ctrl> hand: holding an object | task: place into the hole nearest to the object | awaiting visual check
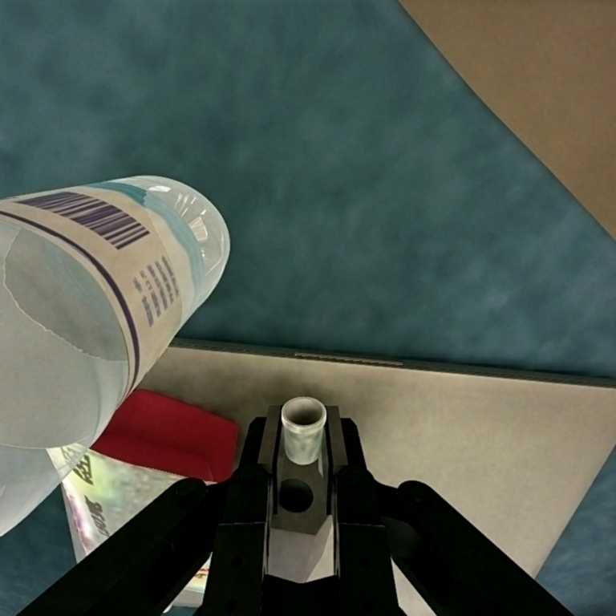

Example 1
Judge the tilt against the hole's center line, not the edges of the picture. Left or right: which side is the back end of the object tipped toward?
Left

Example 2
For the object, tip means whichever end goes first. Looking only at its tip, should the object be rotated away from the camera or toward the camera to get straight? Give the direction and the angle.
Toward the camera, 4°

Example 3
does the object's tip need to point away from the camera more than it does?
no

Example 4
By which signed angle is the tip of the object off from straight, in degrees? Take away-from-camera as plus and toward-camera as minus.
+4°
